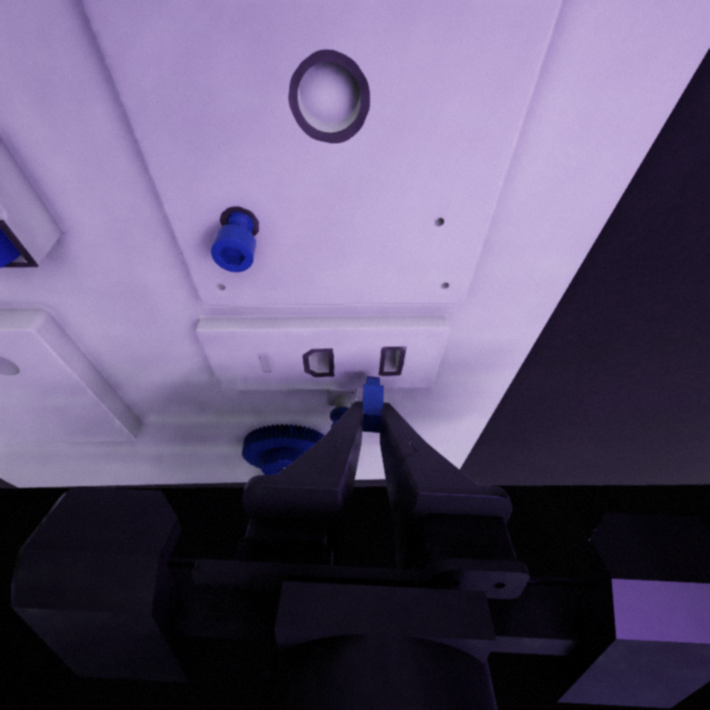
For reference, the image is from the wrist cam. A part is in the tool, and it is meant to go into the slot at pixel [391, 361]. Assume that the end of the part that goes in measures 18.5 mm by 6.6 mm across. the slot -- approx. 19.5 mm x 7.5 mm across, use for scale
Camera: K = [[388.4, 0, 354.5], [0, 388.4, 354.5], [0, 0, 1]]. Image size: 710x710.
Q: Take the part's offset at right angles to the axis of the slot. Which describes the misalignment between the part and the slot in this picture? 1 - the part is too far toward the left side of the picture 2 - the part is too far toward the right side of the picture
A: 1
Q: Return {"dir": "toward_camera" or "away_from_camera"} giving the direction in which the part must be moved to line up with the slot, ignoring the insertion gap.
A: {"dir": "toward_camera"}
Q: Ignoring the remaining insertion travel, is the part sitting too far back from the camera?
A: Yes.
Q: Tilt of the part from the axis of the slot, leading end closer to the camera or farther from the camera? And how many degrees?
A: Farther, 24°
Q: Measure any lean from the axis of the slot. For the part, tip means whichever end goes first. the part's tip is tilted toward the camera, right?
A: no
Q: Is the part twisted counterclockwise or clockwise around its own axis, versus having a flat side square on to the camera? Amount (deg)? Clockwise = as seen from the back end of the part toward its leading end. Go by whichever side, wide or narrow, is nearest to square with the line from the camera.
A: Clockwise, 6°
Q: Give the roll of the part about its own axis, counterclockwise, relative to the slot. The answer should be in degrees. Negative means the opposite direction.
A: -3
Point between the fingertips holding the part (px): x=373, y=407
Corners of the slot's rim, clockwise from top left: x=386, y=349, x=401, y=349, x=397, y=373, x=383, y=373
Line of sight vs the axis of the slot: 53°
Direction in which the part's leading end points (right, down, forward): [0.03, -0.47, 0.88]
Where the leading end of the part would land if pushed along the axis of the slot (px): x=370, y=374
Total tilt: 24°
